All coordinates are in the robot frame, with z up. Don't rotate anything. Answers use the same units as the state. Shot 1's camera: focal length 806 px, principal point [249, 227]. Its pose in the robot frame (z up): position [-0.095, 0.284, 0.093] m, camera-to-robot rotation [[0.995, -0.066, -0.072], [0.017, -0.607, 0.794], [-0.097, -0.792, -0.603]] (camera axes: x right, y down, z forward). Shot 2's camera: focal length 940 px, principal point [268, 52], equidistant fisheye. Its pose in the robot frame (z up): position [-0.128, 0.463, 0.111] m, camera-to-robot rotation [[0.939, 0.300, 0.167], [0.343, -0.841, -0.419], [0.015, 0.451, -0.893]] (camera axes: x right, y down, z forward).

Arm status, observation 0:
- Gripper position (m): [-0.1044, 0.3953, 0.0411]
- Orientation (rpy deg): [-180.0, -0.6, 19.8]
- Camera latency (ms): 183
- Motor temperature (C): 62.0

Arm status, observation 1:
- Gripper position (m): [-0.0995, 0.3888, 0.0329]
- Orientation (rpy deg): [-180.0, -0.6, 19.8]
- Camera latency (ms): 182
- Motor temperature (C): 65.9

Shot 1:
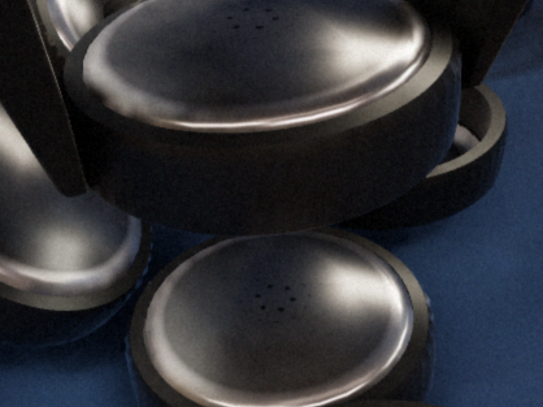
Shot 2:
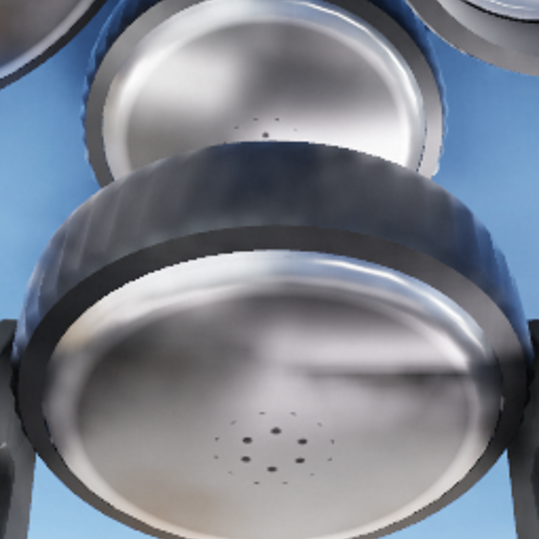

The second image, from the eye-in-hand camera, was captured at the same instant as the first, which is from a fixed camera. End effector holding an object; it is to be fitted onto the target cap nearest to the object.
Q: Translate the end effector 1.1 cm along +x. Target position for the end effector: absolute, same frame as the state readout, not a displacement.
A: [-0.0885, 0.3888, 0.0329]

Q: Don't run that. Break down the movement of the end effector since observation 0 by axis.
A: [0.0049, -0.0065, -0.0082]

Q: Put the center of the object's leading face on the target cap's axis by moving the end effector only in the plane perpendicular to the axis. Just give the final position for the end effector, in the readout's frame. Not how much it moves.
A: [-0.1005, 0.3904, 0.0329]
